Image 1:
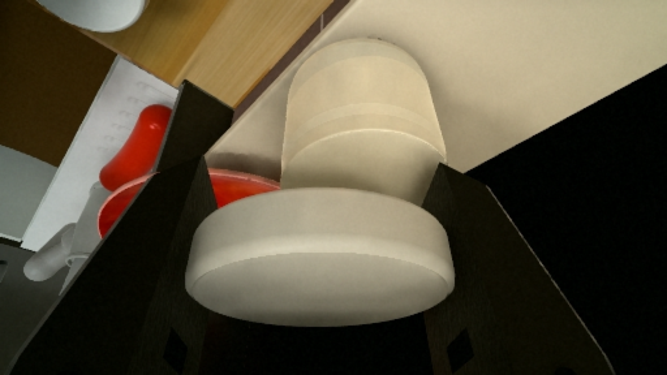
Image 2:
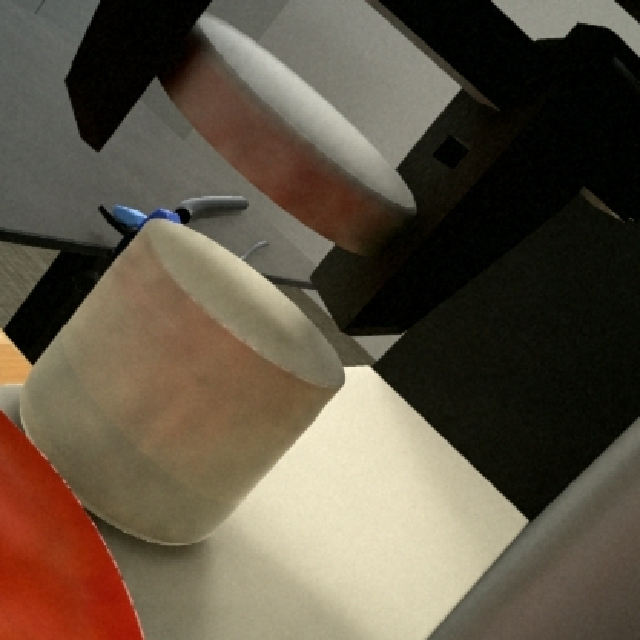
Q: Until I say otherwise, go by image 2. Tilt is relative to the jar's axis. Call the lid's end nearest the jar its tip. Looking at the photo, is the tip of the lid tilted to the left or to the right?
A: To the left.
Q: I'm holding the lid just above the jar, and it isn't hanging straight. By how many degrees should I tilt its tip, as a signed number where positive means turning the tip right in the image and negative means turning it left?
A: 2.4°
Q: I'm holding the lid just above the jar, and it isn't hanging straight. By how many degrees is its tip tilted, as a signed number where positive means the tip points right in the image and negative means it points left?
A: -2.4°
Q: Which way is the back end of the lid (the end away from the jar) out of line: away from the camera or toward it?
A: Toward it
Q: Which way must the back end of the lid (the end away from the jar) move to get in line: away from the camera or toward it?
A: Away from the camera
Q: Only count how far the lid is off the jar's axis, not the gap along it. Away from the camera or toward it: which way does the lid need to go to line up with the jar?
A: toward
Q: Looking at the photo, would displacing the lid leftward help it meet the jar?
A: No
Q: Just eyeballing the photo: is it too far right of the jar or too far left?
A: It's too far left.
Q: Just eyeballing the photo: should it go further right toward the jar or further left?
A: It should go further right.
